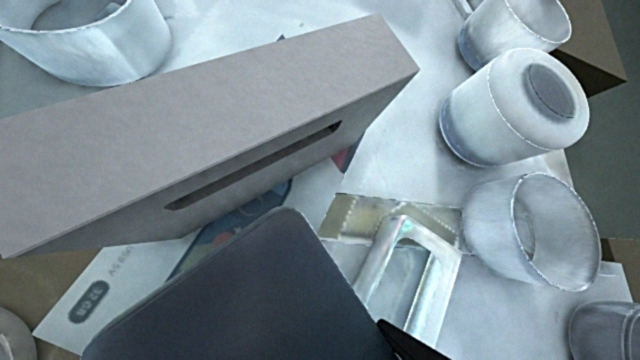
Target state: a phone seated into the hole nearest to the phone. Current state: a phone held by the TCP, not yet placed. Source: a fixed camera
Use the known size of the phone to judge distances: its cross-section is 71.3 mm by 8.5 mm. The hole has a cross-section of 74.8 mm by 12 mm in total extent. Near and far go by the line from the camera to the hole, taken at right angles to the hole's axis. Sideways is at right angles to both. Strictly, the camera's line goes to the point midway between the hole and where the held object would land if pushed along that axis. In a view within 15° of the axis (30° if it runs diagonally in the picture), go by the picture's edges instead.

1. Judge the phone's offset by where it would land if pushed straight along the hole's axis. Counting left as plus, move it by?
-35.2 mm
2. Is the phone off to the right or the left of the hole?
It's off to the left.
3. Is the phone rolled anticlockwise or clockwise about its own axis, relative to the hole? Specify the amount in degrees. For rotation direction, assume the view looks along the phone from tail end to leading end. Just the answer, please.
1° clockwise
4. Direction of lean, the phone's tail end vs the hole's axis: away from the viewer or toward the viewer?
away
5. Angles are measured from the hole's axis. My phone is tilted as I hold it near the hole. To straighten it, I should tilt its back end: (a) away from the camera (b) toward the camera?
b
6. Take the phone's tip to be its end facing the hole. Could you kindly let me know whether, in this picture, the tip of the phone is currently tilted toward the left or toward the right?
The tip is tilted toward the left.
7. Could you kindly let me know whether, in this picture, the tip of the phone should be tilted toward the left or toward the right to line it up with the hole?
The tip should be tilted toward the right.
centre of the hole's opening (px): [267, 161]
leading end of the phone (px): [201, 259]
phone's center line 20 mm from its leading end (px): [237, 305]
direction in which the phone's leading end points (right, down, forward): [-0.53, -0.84, -0.13]
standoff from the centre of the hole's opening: 20.5 mm
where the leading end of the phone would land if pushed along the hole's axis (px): [172, 205]
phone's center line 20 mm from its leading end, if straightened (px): [230, 314]
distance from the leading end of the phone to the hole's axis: 35.2 mm
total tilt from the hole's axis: 13°
